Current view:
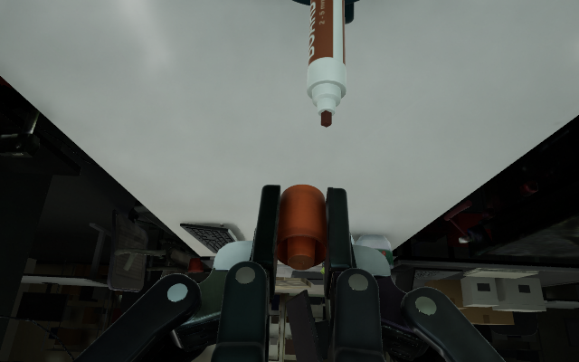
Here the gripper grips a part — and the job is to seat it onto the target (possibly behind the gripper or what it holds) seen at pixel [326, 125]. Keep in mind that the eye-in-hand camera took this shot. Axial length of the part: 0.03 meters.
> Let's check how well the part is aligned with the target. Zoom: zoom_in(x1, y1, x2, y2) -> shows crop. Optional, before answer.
zoom_in(170, 90, 360, 280)
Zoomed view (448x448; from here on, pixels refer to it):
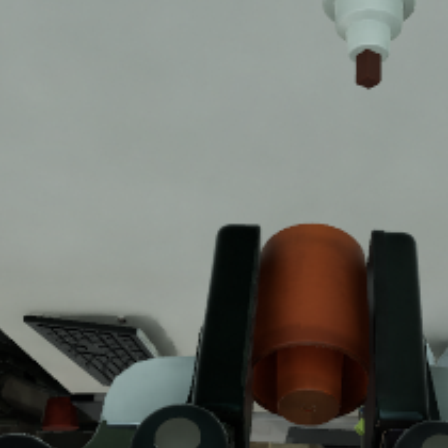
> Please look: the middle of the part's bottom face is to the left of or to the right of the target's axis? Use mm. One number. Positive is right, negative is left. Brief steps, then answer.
Leading end at (312, 261), target at (368, 83)
Gap along the axis ≈ 34.8 mm
Pushed straight on, it lands at (318, 82)
Its miss has a component of 49.7 px left
Scale that way ≈ 5.42 px/mm
Offset = 49.7 / 5.42 = 9.2 mm
Answer: -9.2
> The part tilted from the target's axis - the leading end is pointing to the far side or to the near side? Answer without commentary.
far side
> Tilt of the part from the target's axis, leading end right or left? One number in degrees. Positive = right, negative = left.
-1
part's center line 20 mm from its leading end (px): (309, 353)
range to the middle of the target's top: 16.4 cm
